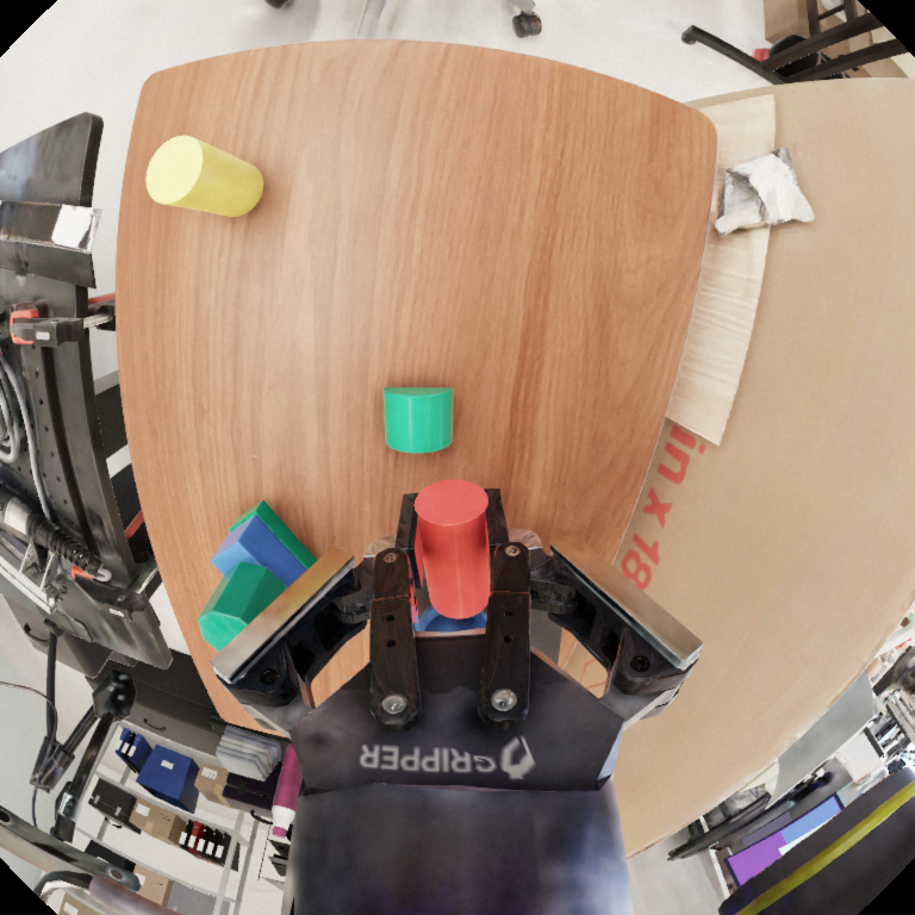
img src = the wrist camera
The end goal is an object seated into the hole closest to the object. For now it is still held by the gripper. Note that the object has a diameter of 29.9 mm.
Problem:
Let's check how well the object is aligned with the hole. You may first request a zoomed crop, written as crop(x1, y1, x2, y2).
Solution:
crop(340, 510, 600, 770)
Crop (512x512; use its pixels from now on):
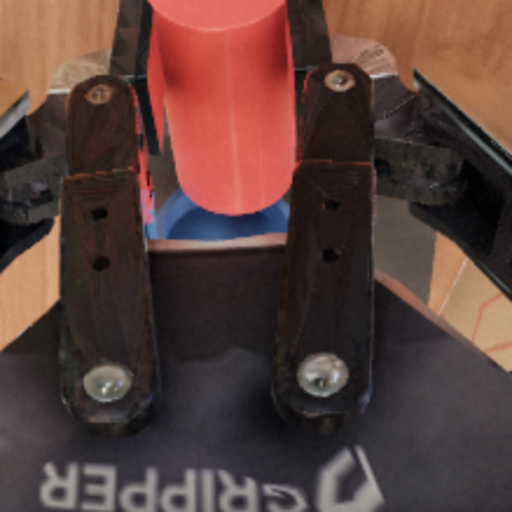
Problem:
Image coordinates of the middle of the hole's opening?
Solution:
(226, 235)
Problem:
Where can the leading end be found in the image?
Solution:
(236, 168)
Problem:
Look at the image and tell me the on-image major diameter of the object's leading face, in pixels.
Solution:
118 px
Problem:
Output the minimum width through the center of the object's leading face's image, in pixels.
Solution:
90 px
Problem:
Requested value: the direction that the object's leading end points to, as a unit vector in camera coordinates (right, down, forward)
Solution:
[0.06, 0.84, 0.54]
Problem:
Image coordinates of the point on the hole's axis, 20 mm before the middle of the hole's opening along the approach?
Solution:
(229, 194)
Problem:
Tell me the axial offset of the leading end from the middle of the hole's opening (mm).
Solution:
2.5 mm
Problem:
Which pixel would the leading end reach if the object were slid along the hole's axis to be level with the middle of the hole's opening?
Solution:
(235, 173)
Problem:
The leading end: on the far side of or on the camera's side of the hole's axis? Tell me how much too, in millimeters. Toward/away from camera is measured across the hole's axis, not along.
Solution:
Far side, 18.0 mm
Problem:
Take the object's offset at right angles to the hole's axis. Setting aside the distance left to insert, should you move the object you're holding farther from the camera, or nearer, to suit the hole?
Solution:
Nearer
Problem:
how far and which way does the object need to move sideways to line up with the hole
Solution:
1.0 mm left
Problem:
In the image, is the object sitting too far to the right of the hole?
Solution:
Yes
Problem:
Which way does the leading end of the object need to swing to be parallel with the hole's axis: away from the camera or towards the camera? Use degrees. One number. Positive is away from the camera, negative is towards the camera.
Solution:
+6
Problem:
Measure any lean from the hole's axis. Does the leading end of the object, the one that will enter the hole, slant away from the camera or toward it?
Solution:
toward
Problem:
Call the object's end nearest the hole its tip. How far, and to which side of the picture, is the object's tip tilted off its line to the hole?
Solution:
6° to the right
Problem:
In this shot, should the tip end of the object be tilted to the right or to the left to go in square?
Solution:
It should be tilted to the left.
